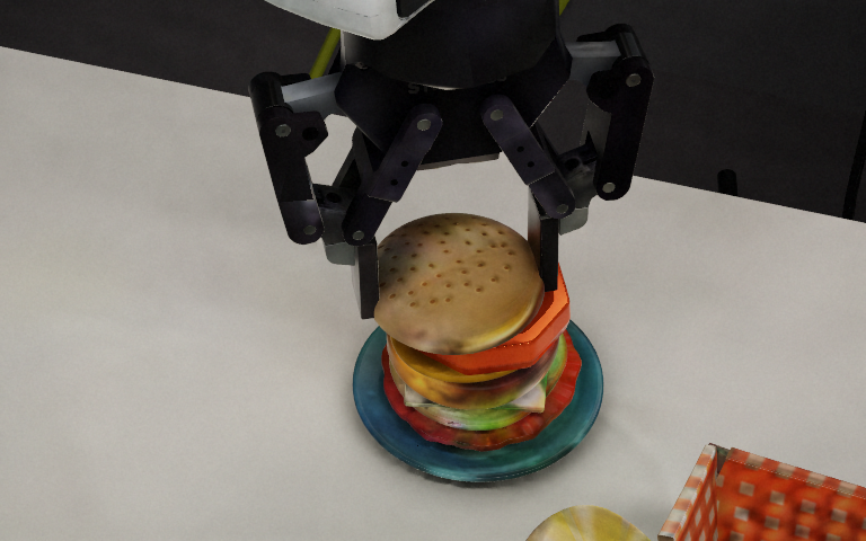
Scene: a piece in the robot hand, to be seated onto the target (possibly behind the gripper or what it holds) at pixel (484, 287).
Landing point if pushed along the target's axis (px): (453, 299)
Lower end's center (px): (453, 294)
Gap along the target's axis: 3 mm
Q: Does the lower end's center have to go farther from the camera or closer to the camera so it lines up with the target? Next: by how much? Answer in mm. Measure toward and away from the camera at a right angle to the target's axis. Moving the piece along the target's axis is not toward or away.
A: Farther, 6 mm
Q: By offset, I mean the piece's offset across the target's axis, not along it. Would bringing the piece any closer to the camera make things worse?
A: Yes
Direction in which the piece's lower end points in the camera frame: [0.02, 0.74, 0.67]
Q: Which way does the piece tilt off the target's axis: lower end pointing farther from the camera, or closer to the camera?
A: Closer
